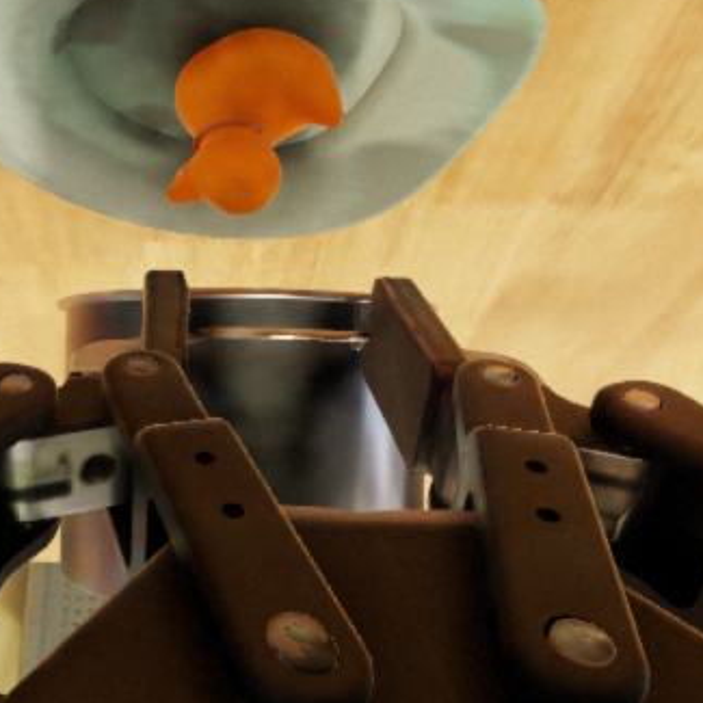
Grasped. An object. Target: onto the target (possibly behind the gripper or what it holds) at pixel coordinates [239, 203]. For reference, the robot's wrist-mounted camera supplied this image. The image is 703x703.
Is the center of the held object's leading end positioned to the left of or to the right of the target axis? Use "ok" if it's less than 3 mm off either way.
ok

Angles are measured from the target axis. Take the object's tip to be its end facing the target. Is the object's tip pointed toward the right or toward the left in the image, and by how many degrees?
Toward the right, 2°

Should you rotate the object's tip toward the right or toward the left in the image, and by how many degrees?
Toward the left, 2°

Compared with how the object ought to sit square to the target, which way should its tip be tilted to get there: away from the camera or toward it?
Away from the camera

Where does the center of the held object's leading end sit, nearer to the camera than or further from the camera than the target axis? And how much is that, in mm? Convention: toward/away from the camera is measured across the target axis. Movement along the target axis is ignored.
further, 0.4 mm

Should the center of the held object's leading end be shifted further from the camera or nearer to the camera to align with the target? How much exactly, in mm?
nearer, 0.4 mm

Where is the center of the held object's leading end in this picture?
(242, 305)

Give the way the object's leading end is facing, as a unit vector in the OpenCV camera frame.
[0.02, -1.00, 0.05]

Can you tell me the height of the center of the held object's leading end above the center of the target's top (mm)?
32.5 mm

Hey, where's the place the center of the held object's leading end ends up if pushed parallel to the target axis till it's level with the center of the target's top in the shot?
(240, 204)

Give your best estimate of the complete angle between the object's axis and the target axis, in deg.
26°
